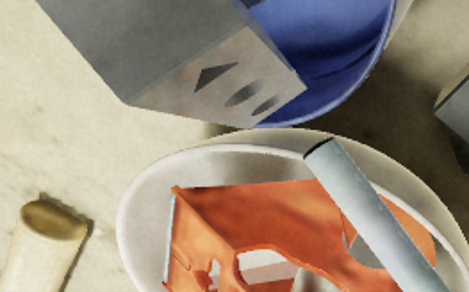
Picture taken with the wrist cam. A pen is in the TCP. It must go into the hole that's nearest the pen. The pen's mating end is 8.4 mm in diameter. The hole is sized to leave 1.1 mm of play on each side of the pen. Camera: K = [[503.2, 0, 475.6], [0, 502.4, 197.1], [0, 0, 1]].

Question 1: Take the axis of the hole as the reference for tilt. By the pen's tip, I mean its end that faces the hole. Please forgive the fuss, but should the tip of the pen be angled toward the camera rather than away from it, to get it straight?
Yes

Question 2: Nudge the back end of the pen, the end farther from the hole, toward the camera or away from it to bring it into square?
Away from it

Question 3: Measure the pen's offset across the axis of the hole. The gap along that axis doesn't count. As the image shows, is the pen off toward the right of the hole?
Yes
